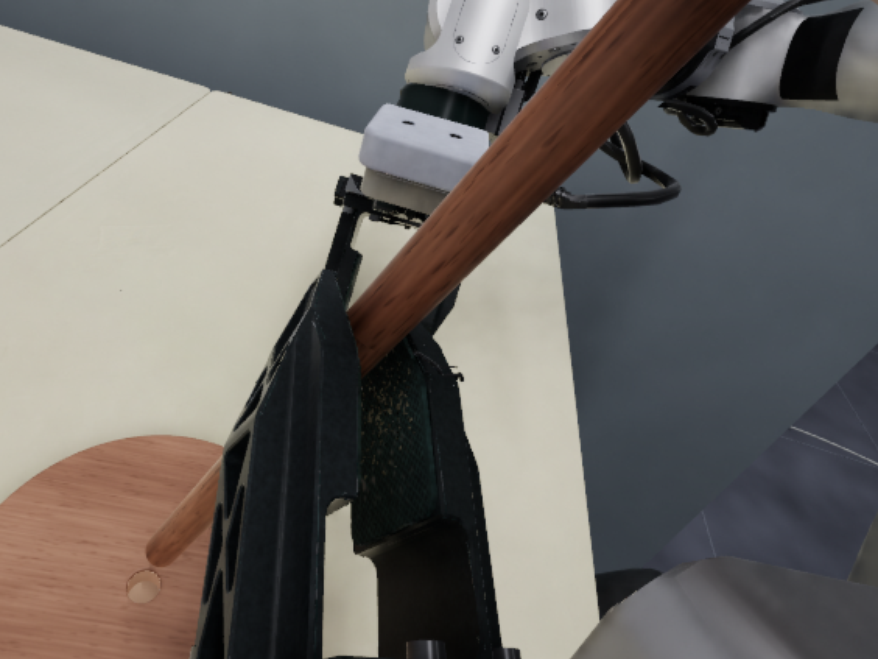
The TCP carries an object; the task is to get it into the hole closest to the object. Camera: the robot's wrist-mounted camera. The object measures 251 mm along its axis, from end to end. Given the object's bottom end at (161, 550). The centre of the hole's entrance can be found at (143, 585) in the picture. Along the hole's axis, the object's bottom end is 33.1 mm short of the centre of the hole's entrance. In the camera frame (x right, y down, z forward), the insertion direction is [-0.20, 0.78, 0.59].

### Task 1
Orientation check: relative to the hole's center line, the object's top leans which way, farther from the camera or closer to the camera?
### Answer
closer

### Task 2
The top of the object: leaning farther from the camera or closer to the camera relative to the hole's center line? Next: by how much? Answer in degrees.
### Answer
12.3 degrees closer

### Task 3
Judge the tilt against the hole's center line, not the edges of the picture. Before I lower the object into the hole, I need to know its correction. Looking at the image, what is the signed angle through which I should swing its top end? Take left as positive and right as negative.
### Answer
14.9°

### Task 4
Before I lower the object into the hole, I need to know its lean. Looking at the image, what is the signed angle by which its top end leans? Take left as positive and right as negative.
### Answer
-14.9°

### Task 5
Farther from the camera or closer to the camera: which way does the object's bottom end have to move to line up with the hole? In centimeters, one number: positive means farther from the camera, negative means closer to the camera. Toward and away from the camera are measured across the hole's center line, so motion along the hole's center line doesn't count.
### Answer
0.31

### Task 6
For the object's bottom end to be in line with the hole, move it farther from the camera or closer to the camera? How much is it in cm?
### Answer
0.31 cm farther

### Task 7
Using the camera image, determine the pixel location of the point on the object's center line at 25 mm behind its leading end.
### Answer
(182, 528)

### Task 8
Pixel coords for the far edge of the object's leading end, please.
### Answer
(162, 532)

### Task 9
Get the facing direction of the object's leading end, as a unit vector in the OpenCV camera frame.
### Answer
[-0.48, 0.60, 0.64]

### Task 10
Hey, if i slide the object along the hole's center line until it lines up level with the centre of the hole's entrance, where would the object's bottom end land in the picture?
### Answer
(160, 591)

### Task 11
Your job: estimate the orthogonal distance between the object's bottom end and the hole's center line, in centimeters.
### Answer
0.69
